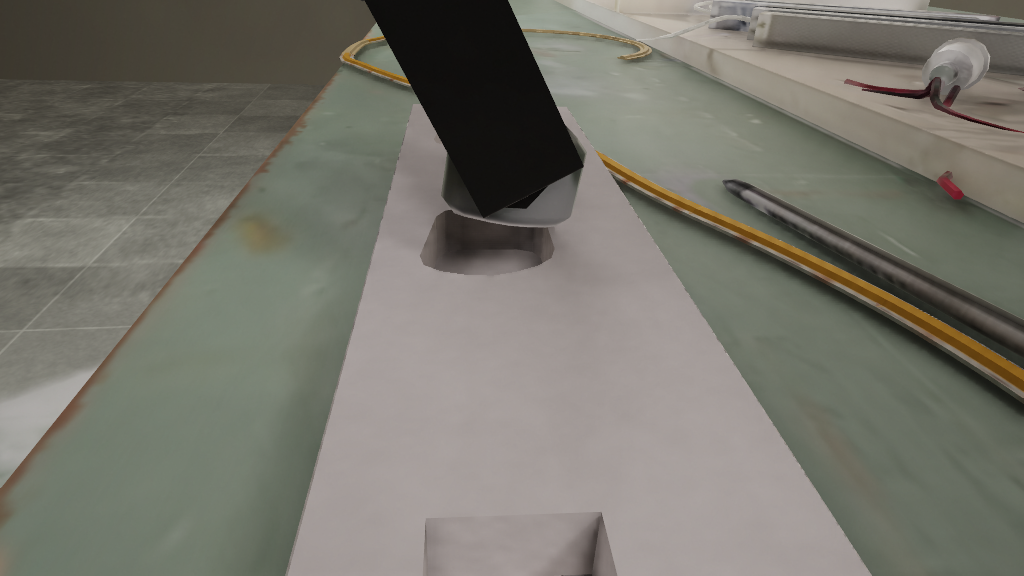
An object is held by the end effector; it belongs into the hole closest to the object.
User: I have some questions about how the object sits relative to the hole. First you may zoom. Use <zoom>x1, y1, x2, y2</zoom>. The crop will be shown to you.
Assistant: <zoom>360, 50, 690, 380</zoom>
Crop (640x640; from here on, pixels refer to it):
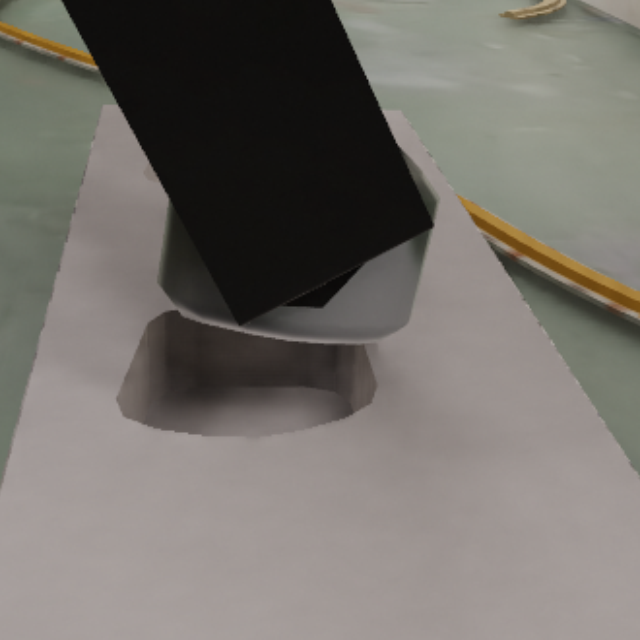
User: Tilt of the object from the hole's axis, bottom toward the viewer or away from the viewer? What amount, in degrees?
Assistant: 11° toward
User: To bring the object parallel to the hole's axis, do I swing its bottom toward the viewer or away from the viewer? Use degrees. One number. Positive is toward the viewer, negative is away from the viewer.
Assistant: -11
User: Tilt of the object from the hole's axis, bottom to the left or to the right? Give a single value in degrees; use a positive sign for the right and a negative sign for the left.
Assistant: -8
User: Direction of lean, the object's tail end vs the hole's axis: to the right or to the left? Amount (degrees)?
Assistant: 8° right
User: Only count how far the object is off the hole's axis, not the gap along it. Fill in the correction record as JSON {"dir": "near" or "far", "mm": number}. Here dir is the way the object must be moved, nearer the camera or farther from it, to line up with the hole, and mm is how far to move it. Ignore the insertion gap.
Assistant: {"dir": "far", "mm": 2}
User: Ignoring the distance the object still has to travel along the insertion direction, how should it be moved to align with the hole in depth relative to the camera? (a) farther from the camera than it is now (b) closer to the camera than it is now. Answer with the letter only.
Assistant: a
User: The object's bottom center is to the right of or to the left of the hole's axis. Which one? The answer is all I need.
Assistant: right
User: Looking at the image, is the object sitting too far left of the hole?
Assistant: No
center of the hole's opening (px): x=246, y=365
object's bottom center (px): x=280, y=310
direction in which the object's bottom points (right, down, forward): [-0.17, 0.93, 0.31]
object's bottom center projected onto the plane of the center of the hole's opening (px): x=278, y=375
